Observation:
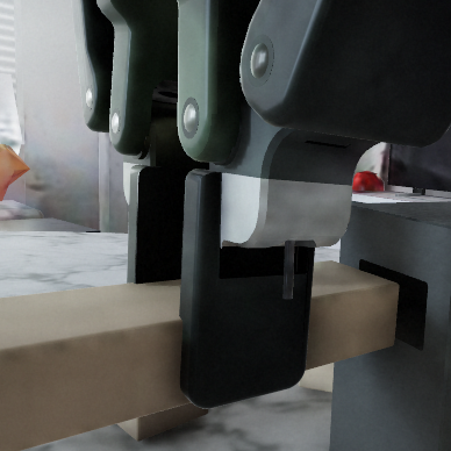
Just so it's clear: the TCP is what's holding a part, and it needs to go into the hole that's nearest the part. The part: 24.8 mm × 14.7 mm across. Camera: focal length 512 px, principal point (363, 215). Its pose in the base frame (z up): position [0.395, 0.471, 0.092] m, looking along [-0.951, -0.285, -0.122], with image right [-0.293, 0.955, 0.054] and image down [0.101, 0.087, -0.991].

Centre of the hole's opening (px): (388, 301)
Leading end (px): (361, 300)
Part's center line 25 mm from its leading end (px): (271, 316)
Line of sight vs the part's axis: 50°
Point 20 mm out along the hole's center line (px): (315, 313)
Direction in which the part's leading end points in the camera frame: [0.75, -0.03, 0.66]
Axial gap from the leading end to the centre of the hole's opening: 4 mm
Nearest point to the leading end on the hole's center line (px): (375, 303)
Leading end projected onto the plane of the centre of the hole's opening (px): (375, 297)

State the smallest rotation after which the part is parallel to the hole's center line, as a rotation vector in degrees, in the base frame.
[0, 0, -6]

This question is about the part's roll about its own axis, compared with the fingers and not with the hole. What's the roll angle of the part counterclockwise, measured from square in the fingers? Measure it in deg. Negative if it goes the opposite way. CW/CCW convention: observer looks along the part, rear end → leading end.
-1

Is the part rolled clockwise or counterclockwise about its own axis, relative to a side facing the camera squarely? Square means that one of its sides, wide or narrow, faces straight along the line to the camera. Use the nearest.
Clockwise

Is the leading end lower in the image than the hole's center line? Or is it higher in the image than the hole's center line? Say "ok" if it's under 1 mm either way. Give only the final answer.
Higher

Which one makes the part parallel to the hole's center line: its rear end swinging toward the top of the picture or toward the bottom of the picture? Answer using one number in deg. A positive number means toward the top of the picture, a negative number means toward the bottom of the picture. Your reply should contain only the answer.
1

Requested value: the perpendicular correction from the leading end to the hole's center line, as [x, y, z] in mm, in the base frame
[3.2, 4.2, 0.5]

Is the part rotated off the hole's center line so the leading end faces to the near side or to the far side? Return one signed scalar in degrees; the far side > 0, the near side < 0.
6

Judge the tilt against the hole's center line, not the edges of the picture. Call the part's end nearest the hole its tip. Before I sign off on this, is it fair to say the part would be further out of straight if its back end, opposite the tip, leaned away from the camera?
No

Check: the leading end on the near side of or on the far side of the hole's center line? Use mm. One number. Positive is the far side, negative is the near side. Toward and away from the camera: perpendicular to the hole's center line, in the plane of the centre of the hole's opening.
5

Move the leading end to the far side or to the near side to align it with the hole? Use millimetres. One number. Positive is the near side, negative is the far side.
5
